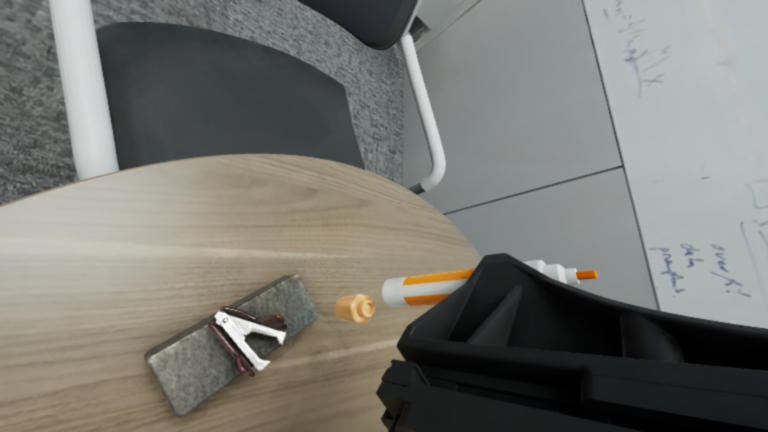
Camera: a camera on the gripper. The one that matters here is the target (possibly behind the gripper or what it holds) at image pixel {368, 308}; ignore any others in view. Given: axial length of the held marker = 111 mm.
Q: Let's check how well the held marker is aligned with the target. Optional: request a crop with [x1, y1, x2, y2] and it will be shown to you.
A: [340, 240, 460, 360]
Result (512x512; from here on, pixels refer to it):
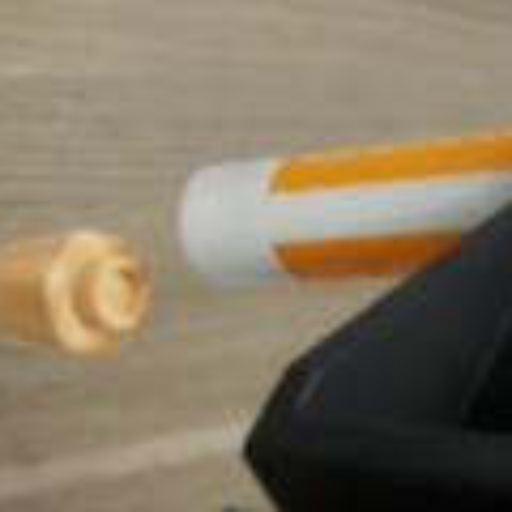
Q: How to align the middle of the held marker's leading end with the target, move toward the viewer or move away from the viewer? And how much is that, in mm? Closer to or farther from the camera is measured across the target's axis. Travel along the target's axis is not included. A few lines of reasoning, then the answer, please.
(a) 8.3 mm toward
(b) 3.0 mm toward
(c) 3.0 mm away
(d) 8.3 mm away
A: Leading end at (215, 226), target at (123, 293)
Gap along the axis ≈ 11.8 mm
Pushed straight on, it lands at (164, 228)
Its miss has a component of 41.4 px away from the viewer
Scale that way ≈ 5.0 px/mm
Offset = 41.4 / 5.0 = 8.3 mm
Final answer: a
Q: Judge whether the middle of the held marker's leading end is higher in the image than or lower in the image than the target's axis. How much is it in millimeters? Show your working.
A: Leading end at (215, 226), target at (123, 293)
Gap along the axis ≈ 11.8 mm
Pushed straight on, it lands at (164, 228)
Its miss has a component of 64.8 px toward the top of the picture
Scale that way ≈ 6.73 px/mm
Offset = 64.8 / 6.73 = 9.6 mm
Final answer: higher, 9.6 mm
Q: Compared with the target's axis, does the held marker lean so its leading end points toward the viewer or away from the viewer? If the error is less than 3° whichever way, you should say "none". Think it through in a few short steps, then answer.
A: Leading end at (215, 226)
30 mm back along its center line: (384, 211)
If it were straight, that would be at (366, 219)
The difference has a component of 20.8 px away from the viewer
At about 4.85 px/mm, that's 20.8 / 4.85 = 4.3 mm
Its rear end leans asin(4.3 / 30) = 8° that way, so its leading end points toward the viewer
Final answer: toward
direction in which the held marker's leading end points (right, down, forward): [-0.76, 0.23, 0.61]
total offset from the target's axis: 12.7 mm
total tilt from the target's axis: 9°
